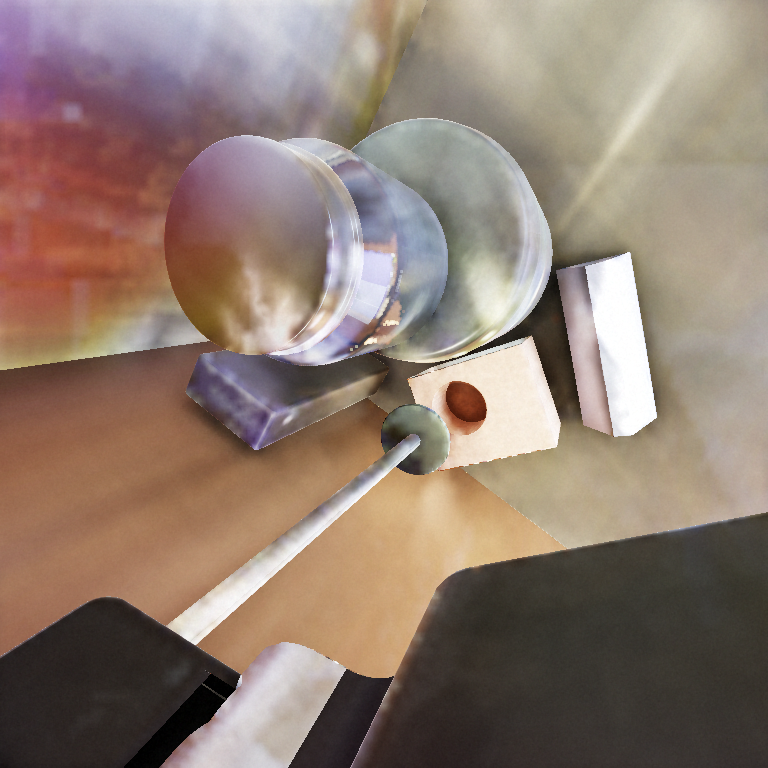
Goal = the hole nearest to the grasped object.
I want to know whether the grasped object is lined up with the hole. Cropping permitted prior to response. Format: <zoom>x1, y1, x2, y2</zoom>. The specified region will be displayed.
<zoom>230, 290, 590, 650</zoom>
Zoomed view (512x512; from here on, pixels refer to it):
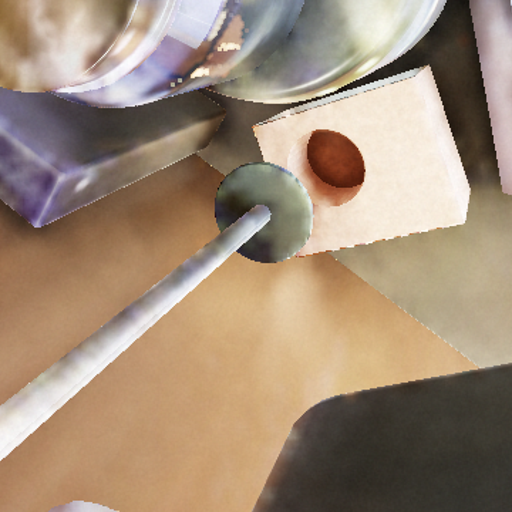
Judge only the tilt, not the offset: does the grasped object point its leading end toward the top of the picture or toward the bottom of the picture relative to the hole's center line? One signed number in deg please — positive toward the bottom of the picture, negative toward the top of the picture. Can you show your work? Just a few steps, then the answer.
Leading end at [263, 211]
50 mm back along its center line: [172, 288]
If it were straight, that would be at [173, 290]
The difference has a component of 2.2 px toward the top of the picture
At about 5.14 px/mm, that's 2.2 / 5.14 = 0.4 mm
Its tail end leans asin(0.4 / 50) = 0° that way
So: 0
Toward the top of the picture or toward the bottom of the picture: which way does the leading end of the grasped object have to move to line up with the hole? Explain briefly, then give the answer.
Leading end at [263, 211], hole at [325, 168]
Gap along the axis ≈ 79.1 mm
Pushed straight in, it lands at [335, 148]
Its miss has a component of 20.6 px toward the top of the picture
Scale that way ≈ 2.67 px/mm
Offset = 20.6 / 2.67 = 7.7 mm
So: down
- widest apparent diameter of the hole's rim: 80 px
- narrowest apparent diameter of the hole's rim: 75 px
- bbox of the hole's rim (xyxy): [287, 129, 365, 206]
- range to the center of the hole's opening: 24.0 cm
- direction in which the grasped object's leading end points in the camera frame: [0.40, -0.17, 0.90]
